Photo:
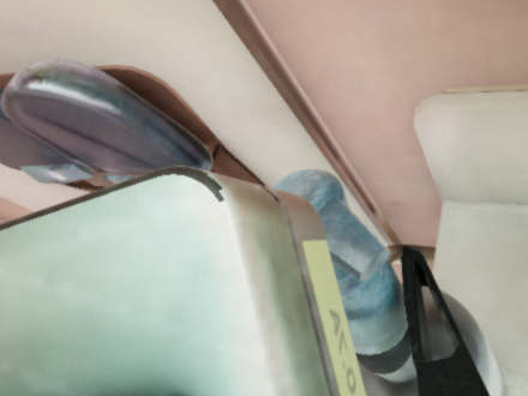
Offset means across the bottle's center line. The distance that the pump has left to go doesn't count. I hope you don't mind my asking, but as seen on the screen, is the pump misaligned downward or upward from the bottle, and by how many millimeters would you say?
Upward, 7 mm
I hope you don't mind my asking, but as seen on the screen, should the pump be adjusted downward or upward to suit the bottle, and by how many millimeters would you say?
Downward, 7 mm
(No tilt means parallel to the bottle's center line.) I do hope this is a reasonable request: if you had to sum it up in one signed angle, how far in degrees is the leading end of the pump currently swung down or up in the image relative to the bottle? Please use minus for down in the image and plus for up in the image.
-14°
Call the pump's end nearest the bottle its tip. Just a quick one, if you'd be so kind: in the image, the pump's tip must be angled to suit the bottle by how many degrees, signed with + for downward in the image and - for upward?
-14°
